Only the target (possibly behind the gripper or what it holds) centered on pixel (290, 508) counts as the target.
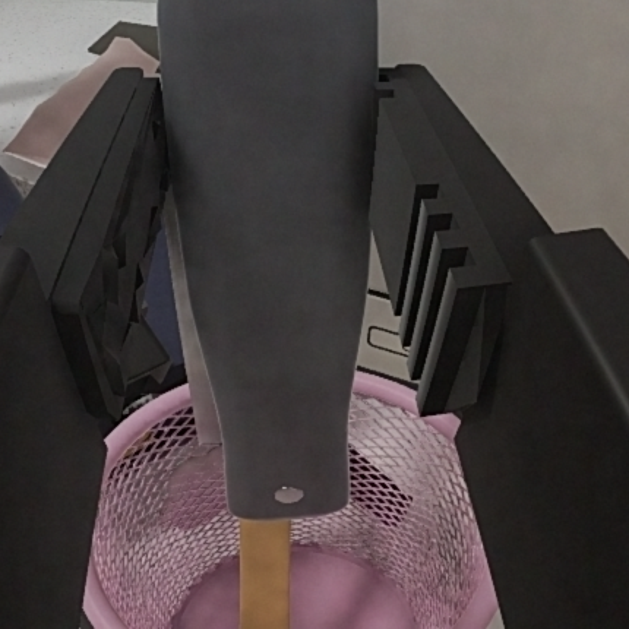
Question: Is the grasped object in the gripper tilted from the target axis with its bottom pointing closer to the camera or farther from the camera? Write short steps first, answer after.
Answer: If it were straight, the grasped object would be seen about 31° from end-on
It's seen about 34° from end-on
Its tail end leans 34 - 31 = 3° farther from the camera, so its bottom points closer to the camera
=> closer
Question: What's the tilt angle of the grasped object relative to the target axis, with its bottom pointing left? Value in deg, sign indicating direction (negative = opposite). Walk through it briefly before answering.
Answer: Bottom at [288, 505]
50 mm back along its center line: [278, 301]
If it were straight, that would be at [282, 314]
The difference has a component of 4.6 px left
At about 7.46 px/mm, that's 4.6 / 7.46 = 0.6 mm
Its tail end leans asin(0.6 / 50) = 1° that way, so its bottom points right
=> -1
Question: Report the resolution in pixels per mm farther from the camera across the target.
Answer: 4.2
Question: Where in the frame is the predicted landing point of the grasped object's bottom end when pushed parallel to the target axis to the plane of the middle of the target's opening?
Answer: [288, 511]
